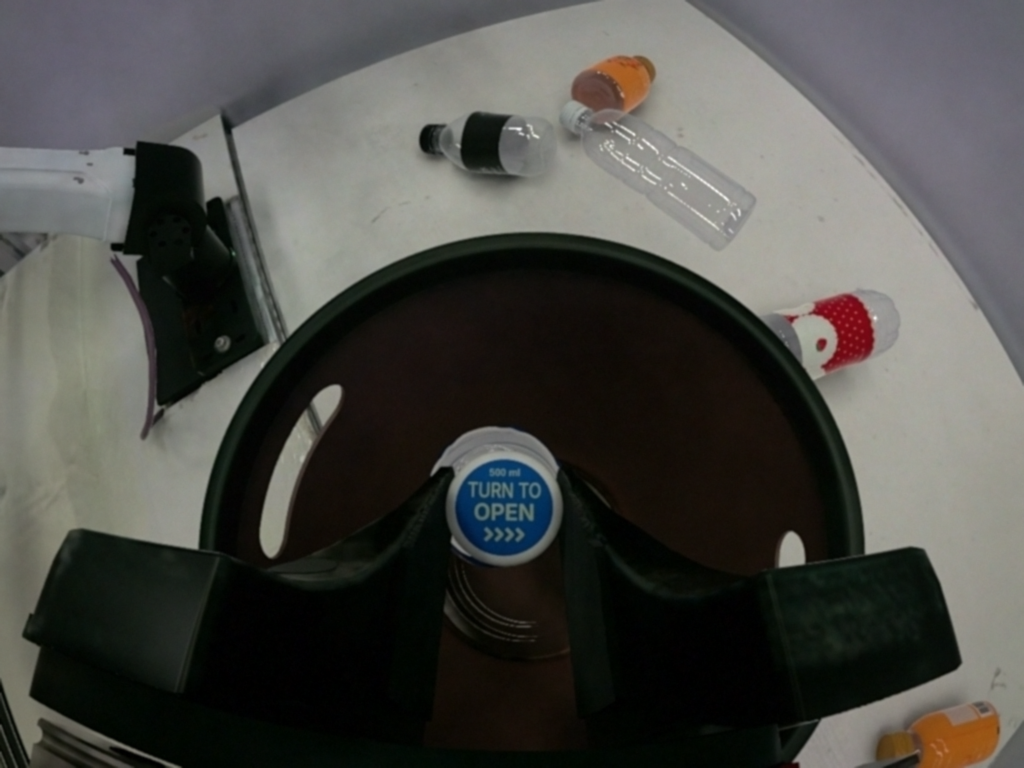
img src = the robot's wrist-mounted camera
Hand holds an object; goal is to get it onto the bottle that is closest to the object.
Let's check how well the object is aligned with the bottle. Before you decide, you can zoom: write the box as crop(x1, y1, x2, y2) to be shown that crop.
crop(350, 390, 610, 650)
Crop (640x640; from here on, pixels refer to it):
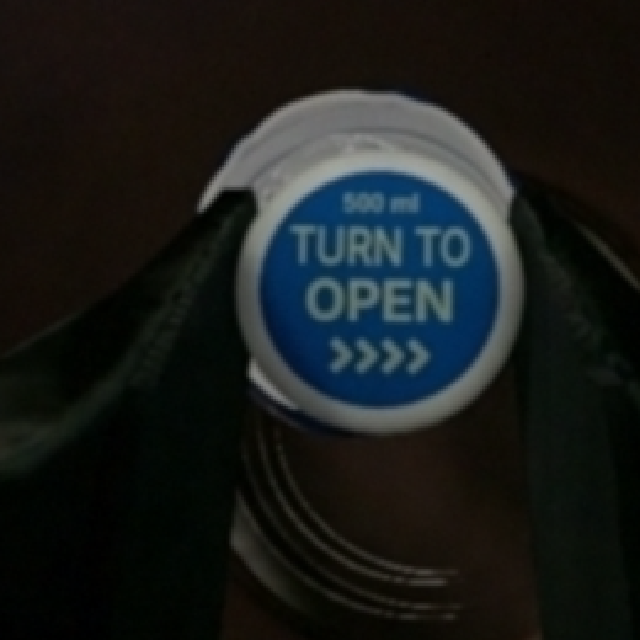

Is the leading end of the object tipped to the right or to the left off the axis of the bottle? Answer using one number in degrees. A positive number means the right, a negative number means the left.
0

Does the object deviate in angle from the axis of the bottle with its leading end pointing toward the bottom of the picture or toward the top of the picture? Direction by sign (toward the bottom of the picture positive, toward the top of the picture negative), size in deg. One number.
-1

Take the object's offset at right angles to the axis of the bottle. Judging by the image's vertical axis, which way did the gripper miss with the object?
Down

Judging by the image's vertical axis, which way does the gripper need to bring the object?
Up
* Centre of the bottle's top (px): (348, 221)
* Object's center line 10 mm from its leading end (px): (380, 292)
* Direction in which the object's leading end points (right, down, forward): [0.01, 0.31, 0.95]
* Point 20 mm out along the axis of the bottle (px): (338, 196)

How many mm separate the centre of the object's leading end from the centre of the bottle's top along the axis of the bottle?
Unclear when looking along the axis: about 11 to 29 mm. A side view would settle it.
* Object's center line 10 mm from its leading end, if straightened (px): (379, 290)
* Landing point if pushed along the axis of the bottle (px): (387, 315)
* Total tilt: 1 degree
